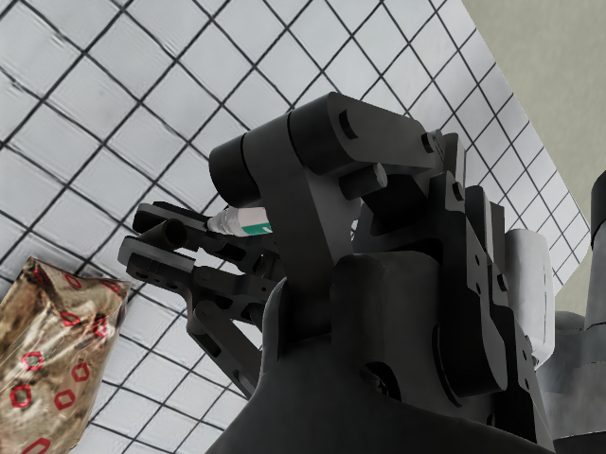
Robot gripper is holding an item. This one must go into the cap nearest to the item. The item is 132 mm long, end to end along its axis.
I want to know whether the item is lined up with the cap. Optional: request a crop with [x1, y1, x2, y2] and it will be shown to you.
[140, 160, 250, 270]
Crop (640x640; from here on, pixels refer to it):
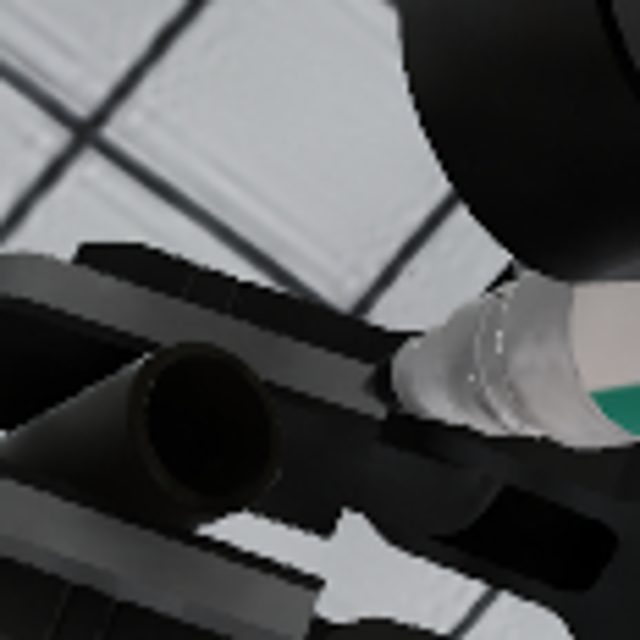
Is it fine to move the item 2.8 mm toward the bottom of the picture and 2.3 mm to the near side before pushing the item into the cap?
No. That move goes the wrong way. Swing the item's rear end 9° toward the top of the picture and 6° to the far side, pivoting on its leading end. Move the item 2.8 mm toward the top of the picture and 2.3 mm to the near side. Then guide it straight in.
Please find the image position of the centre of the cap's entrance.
(210, 426)
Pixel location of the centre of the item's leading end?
(367, 387)
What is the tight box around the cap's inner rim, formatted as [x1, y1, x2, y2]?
[146, 354, 271, 497]
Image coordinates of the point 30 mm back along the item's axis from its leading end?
(593, 347)
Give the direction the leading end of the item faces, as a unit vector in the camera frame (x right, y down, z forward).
[-0.71, 0.11, 0.70]
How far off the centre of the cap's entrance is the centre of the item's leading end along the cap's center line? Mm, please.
18.2 mm
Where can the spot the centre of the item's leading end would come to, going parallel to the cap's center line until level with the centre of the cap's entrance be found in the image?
(243, 445)
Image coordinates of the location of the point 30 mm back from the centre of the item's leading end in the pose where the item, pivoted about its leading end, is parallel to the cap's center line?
(597, 281)
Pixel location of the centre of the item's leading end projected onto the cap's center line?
(334, 367)
